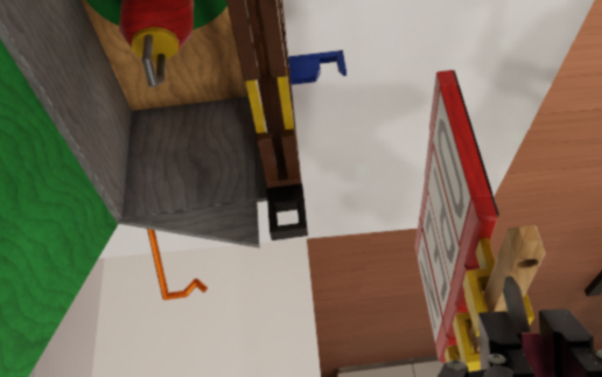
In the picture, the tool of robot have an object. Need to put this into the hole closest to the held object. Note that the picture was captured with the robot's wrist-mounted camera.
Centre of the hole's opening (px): [527, 263]
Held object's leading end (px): [508, 277]
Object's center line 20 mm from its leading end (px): [524, 345]
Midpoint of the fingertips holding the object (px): [523, 338]
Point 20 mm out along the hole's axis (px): [549, 332]
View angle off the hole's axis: 71°
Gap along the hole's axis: 2.2 mm
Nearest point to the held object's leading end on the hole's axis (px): [529, 270]
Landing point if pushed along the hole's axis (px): [506, 270]
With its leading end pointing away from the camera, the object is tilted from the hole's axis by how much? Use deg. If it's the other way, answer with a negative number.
8
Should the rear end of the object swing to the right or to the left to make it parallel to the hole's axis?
Right
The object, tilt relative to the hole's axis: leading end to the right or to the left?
Right
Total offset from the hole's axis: 6.5 mm
